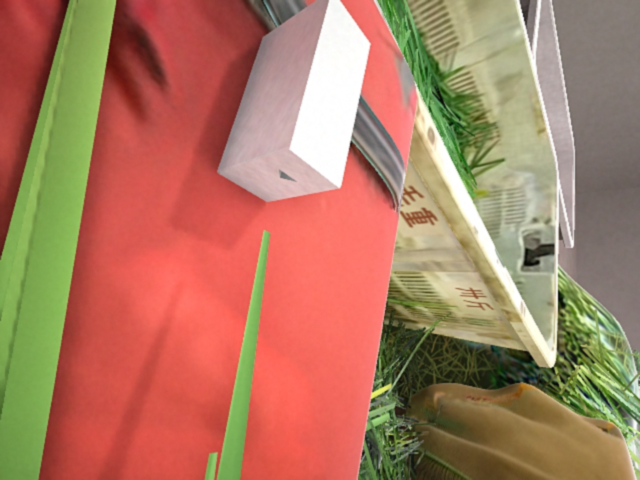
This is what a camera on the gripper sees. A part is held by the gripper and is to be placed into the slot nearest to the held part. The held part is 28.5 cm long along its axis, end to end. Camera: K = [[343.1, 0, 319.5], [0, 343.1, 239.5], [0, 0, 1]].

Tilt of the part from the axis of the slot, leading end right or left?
Left

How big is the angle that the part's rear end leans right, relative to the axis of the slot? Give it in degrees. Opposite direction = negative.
5

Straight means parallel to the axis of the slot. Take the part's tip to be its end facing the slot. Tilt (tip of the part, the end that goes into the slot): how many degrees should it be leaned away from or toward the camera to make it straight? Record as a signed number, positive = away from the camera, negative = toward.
-6°

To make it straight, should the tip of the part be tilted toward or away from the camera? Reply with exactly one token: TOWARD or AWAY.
TOWARD

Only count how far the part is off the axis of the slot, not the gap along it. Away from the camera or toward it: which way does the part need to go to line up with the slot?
away

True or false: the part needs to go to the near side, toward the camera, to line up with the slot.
False
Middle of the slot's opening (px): x=284, y=176
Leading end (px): x=266, y=231
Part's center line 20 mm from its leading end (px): x=251, y=322
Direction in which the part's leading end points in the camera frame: [0.09, -0.92, 0.38]
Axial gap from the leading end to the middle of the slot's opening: 15.8 mm
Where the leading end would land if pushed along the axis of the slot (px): x=283, y=169
